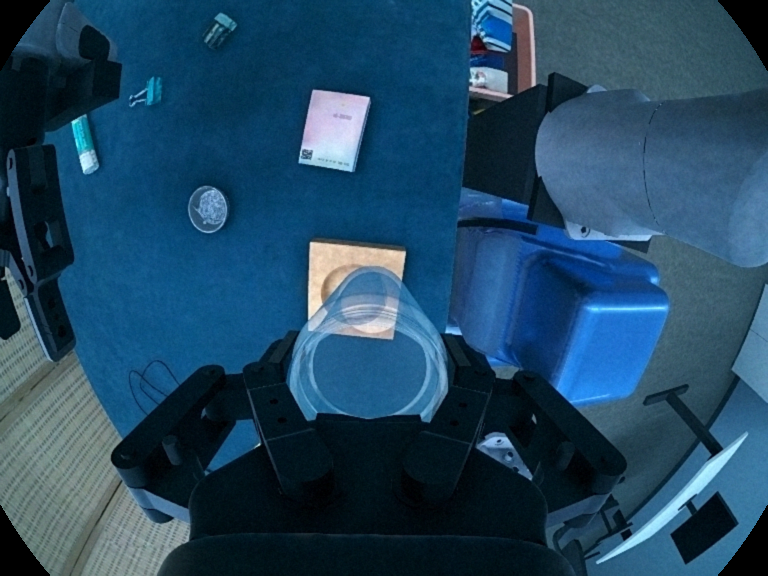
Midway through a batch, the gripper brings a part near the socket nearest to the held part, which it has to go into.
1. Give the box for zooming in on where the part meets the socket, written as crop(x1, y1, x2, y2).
crop(200, 156, 620, 576)
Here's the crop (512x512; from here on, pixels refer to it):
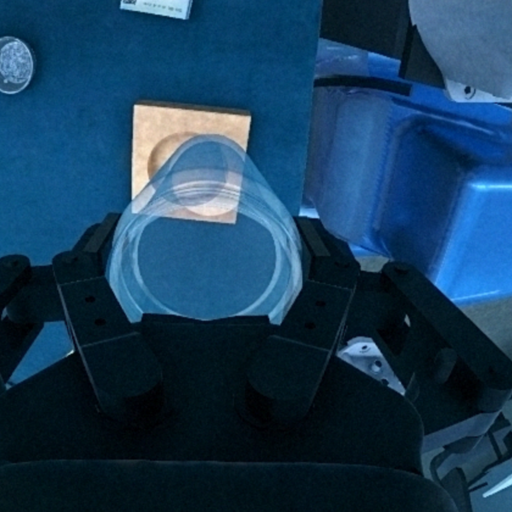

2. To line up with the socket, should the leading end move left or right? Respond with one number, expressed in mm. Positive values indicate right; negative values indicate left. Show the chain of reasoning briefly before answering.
Leading end at (210, 175), socket at (187, 170)
Gap along the axis ≈ 18.8 mm
Pushed straight in, it lands at (210, 165)
Its miss has a component of 22.5 px right
Scale that way ≈ 1.19 px/mm
Offset = 22.5 / 1.19 = 18.9 mm
So: -18.9

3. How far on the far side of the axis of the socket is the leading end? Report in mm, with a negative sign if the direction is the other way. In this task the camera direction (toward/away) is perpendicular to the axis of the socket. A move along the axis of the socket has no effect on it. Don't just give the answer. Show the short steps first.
Leading end at (210, 175), socket at (187, 170)
Gap along the axis ≈ 18.8 mm
Pushed straight in, it lands at (210, 165)
Its miss has a component of 7.9 px towards the camera
Scale that way ≈ 1.08 px/mm
Offset = 7.9 / 1.08 = 7.3 mm
So: -7.3

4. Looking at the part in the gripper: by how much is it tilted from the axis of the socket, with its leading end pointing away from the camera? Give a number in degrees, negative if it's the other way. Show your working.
If it were straight, the part would be seen about 25° from end-on
It's seen about 11° from end-on
Its back end leans 25 - 11 = 14° towards the camera, so its leading end points away from the camera
So: 14
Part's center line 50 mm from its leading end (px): (209, 189)
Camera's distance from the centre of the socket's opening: 31.4 cm
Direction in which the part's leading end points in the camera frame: [-0.03, -0.15, 0.99]
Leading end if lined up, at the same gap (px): (185, 180)
